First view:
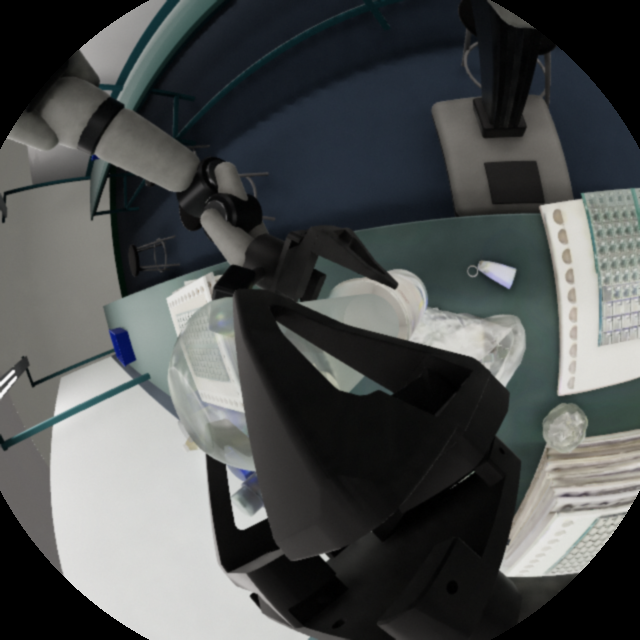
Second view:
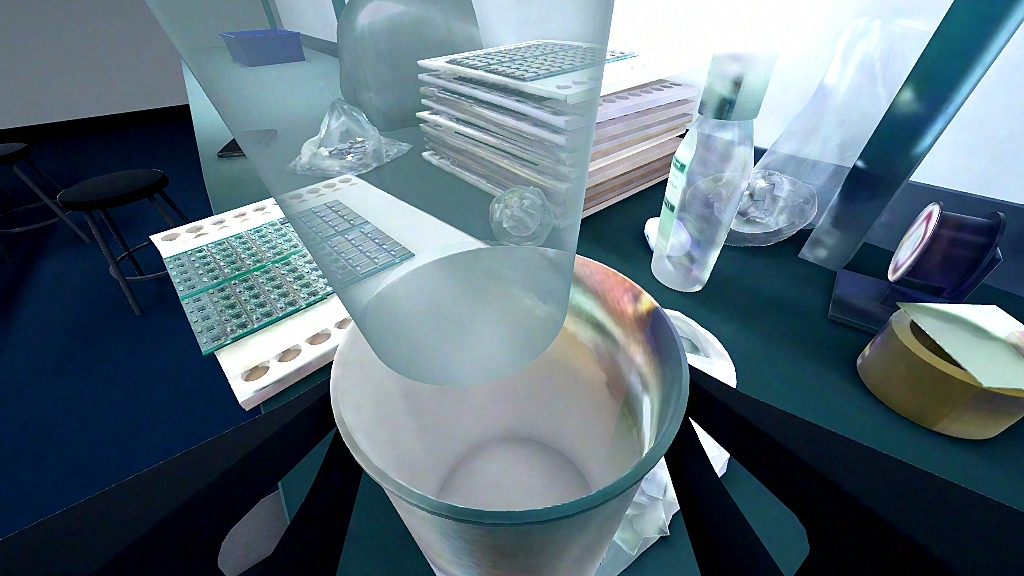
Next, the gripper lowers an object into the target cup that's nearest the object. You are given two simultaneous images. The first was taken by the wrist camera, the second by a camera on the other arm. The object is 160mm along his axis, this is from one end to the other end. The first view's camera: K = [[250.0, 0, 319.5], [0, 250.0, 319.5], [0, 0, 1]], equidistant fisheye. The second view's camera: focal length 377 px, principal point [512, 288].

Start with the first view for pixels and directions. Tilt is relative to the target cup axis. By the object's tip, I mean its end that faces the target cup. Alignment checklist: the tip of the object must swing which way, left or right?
left
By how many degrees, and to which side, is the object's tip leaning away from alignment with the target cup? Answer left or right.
3 degrees, right
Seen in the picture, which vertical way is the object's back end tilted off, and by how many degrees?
Up, 4°
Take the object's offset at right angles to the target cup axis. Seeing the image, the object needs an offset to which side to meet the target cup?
The left
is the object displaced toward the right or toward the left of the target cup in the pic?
toward the right
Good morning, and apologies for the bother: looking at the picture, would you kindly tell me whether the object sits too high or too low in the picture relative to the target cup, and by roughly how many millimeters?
Too high, by 7 mm
